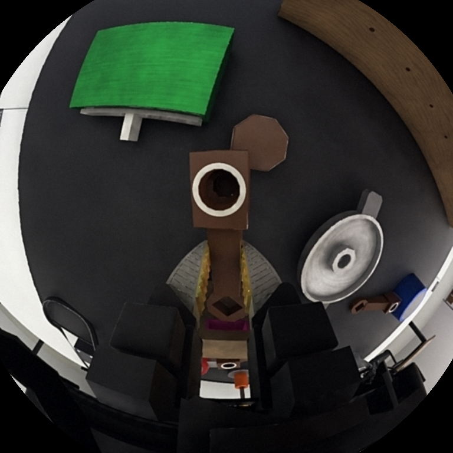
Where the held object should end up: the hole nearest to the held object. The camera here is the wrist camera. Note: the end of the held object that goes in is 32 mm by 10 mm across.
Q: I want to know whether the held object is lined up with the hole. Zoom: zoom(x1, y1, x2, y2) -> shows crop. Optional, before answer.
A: zoom(140, 180, 350, 390)
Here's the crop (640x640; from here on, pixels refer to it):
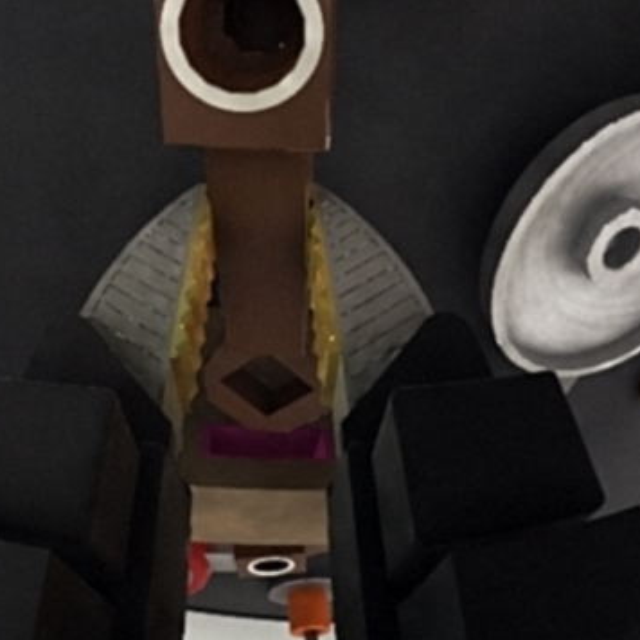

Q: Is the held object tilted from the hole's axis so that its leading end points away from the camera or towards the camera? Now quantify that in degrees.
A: Towards, 1 deg

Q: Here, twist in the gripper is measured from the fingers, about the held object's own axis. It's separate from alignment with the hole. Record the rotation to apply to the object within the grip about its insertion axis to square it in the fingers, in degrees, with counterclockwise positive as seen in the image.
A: +9°

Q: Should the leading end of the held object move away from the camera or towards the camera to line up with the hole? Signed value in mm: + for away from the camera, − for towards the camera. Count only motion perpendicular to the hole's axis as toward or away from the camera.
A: 0

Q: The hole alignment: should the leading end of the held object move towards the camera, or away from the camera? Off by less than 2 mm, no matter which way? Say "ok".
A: ok

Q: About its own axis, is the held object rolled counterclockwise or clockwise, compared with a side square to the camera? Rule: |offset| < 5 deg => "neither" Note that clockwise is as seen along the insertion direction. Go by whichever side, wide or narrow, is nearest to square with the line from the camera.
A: Clockwise

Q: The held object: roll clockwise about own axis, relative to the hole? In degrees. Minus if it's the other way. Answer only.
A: 11

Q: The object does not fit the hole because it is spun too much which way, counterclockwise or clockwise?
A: clockwise

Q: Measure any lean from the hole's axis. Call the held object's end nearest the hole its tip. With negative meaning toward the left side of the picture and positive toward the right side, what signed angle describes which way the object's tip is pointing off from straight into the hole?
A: +7°

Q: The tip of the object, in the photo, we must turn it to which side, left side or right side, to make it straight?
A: left
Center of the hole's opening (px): (267, 442)
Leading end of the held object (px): (269, 418)
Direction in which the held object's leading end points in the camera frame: [0.01, 0.94, 0.34]
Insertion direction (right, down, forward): [-0.11, 0.92, 0.37]
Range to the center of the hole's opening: 16.6 cm
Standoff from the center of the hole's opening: 12 mm
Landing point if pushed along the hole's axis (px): (265, 442)
